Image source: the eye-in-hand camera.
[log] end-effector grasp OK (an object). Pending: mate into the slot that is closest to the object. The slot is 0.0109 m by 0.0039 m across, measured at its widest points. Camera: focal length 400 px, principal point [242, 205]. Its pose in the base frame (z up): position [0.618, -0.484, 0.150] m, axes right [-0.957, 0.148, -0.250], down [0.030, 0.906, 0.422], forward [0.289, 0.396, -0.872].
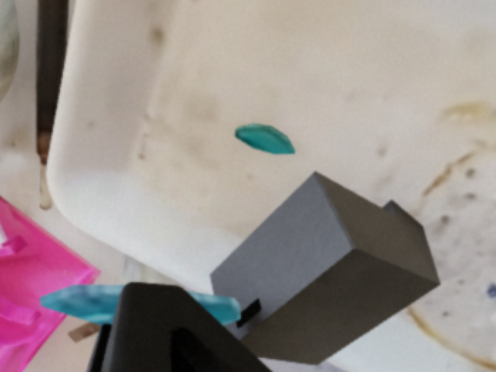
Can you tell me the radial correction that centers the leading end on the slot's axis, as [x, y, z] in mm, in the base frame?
[0.1, -0.2, -0.3]

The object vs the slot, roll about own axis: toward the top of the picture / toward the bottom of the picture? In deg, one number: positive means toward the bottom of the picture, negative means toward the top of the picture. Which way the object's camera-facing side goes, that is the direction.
-21.1

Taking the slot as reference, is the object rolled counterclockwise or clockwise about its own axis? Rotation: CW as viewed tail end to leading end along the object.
counterclockwise

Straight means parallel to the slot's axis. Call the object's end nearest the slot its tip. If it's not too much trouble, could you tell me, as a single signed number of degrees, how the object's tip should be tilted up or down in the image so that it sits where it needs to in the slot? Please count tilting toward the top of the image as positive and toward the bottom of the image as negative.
-6.1°

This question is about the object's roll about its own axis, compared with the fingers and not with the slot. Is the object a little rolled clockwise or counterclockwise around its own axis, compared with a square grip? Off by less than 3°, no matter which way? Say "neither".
counterclockwise

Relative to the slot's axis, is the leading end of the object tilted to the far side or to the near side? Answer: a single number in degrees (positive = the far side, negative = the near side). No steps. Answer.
1.3

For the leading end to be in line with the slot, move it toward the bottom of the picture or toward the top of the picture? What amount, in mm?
up, 0.4 mm

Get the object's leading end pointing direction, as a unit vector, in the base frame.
[-0.55, 0.55, -0.63]

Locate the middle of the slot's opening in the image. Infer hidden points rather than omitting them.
[247, 313]

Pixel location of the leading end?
[239, 313]

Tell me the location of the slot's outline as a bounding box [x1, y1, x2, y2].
[234, 297, 261, 329]

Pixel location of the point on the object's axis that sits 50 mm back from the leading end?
[47, 299]

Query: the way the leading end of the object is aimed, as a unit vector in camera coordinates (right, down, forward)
[0.77, 0.22, 0.60]

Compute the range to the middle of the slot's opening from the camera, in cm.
11.6 cm

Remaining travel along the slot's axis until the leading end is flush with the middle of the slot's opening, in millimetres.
3.0 mm

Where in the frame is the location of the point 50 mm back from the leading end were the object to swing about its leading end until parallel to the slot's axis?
[52, 272]

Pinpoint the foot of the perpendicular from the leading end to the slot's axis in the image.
[239, 311]

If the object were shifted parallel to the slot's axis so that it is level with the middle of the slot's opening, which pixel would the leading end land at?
[248, 315]

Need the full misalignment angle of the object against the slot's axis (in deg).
6.2°
